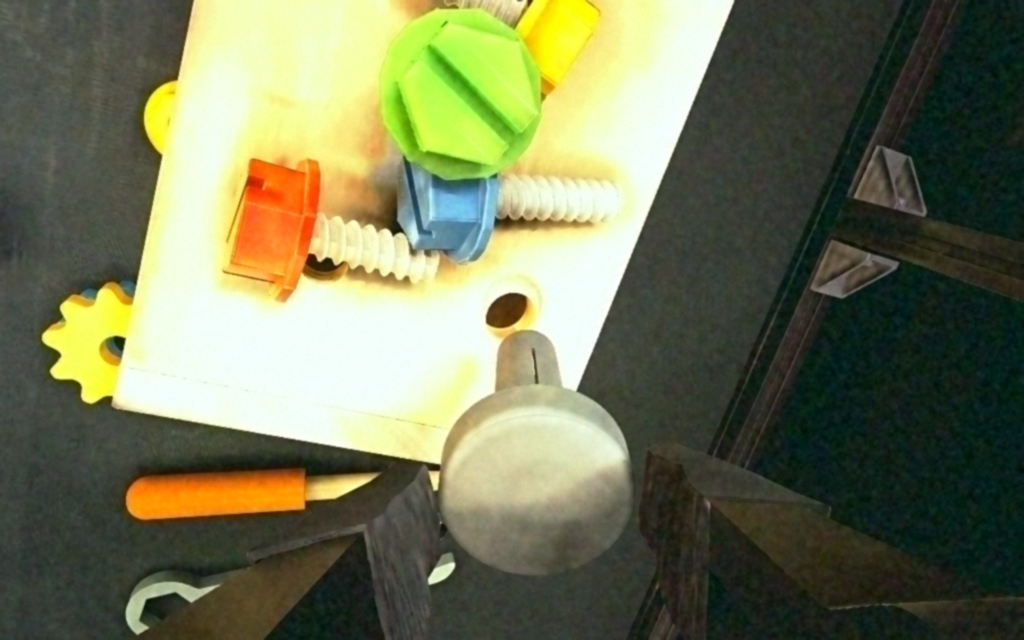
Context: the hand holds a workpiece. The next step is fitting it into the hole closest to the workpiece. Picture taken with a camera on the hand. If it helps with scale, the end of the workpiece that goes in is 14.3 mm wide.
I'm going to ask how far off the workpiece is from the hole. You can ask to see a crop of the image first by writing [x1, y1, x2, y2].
[380, 170, 700, 490]
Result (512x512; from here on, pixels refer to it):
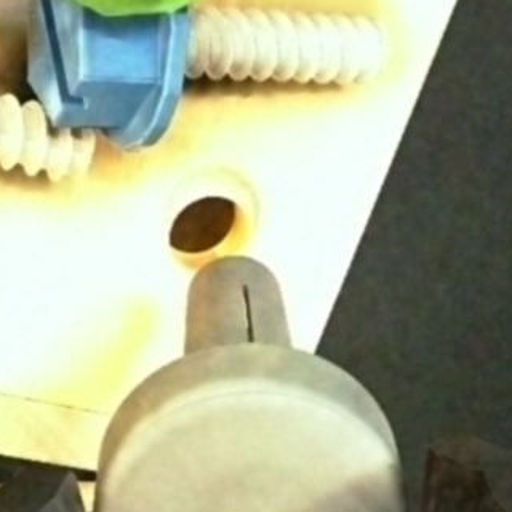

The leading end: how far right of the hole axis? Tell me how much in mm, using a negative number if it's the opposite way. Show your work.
Leading end at (234, 297), hole at (210, 236)
Gap along the axis ≈ 36.9 mm
Pushed straight in, it lands at (180, 215)
Its miss has a component of 30.3 px left
Scale that way ≈ 5.42 px/mm
Offset = 30.3 / 5.42 = 5.6 mm
So: -5.6

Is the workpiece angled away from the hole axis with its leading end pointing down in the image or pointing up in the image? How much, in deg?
up, 1 degree

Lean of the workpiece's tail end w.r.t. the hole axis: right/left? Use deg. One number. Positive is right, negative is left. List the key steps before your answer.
Leading end at (234, 297)
50 mm back along its center line: (249, 500)
If it were straight, that would be at (356, 486)
The difference has a component of 104.2 px left
At about 9.1 px/mm, that's 104.2 / 9.1 = 11.5 mm
Its tail end leans asin(11.5 / 50) = 13° that way, so its leading end points right
So: -13

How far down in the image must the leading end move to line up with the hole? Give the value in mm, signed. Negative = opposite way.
4.7

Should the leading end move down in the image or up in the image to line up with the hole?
down

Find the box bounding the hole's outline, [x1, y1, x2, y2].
[169, 196, 251, 276]

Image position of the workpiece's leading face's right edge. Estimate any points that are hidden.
(281, 297)

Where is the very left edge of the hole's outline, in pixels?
(169, 240)

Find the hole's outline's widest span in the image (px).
85 px

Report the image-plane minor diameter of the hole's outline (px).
76 px

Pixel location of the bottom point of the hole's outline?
(210, 275)

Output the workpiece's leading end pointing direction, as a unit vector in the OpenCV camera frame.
[-0.01, -0.38, 0.93]

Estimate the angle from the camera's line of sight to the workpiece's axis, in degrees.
25 degrees
